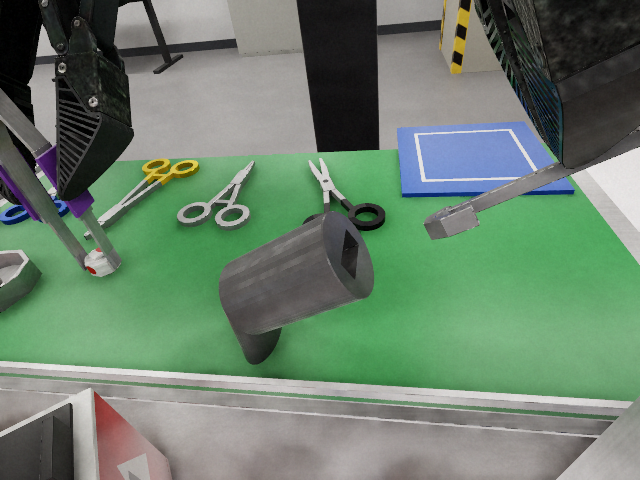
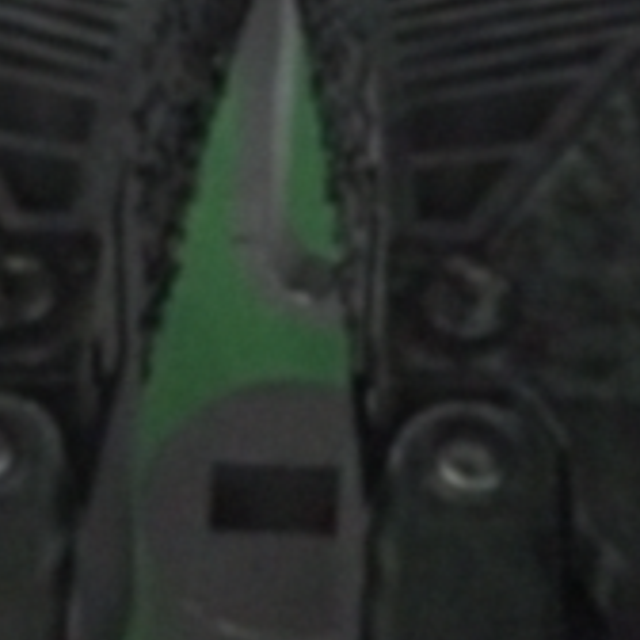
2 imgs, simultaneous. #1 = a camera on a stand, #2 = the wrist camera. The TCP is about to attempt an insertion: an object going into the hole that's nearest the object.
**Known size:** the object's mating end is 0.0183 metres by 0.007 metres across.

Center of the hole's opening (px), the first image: [350, 253]
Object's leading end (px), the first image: [428, 228]
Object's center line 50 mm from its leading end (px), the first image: [583, 165]
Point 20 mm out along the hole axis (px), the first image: [394, 234]
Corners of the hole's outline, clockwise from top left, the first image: [345, 228], [358, 244], [355, 280], [340, 264]
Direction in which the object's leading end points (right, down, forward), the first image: [-0.79, 0.37, 0.48]
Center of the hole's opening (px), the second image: [294, 498]
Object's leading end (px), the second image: [309, 300]
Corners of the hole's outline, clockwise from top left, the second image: [210, 461], [379, 467], [380, 537], [204, 531]
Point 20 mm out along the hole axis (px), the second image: [303, 394]
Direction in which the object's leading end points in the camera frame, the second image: [-0.09, 0.80, 0.59]
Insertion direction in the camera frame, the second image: [-0.10, 0.80, 0.59]
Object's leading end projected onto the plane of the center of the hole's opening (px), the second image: [293, 474]
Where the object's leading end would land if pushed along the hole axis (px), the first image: [355, 258]
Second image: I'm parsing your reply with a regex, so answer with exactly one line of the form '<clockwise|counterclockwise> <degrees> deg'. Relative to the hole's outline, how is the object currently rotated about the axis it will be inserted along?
clockwise 25 deg
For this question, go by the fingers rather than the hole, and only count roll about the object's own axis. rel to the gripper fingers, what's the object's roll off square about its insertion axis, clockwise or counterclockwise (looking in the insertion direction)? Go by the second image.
clockwise
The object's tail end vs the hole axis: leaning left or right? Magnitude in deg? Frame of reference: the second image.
0°
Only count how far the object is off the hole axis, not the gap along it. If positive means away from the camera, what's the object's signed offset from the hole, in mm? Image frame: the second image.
+3.6 mm
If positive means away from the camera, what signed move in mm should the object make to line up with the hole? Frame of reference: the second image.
-3.6 mm
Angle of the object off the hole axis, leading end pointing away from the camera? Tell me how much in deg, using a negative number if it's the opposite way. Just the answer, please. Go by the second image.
0
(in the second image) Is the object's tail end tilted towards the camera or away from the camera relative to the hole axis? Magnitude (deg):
0°
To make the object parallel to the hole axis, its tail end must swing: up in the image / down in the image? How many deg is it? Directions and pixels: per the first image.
0°
